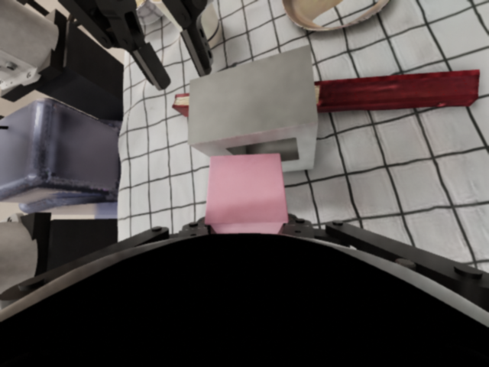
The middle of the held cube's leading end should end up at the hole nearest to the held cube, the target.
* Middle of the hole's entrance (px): (266,154)
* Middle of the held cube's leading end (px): (246,172)
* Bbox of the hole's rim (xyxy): [224, 137, 299, 165]
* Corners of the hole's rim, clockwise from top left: (224,148), (296,137), (299,159), (246,165)
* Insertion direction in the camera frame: [-0.02, -0.98, 0.18]
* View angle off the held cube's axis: 58.5°
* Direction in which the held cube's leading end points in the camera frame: [-0.02, -0.88, 0.47]
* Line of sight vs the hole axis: 70.9°
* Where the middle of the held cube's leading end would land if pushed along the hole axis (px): (245,154)
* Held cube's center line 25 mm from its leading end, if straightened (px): (246,201)
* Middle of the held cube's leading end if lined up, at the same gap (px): (266,171)
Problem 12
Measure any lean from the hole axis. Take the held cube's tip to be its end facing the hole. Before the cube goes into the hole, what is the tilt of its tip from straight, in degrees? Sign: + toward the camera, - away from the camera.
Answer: -17.5°
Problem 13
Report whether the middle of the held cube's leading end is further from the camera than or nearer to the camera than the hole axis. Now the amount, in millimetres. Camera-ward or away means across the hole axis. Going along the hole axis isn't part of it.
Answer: Unclear from this view: somewhere between 11.0 mm nearer and 0.0 mm. I'd look again from closer, or from another side.
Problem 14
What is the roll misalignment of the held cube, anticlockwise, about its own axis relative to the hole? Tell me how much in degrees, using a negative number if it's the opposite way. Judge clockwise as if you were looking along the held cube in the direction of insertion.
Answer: -17.1
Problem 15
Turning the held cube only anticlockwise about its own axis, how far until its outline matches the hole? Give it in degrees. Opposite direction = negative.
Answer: 17.1
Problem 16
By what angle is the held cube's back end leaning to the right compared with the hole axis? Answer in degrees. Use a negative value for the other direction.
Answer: 1.0
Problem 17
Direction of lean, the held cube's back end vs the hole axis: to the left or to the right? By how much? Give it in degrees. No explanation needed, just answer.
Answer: Right, 1.0°
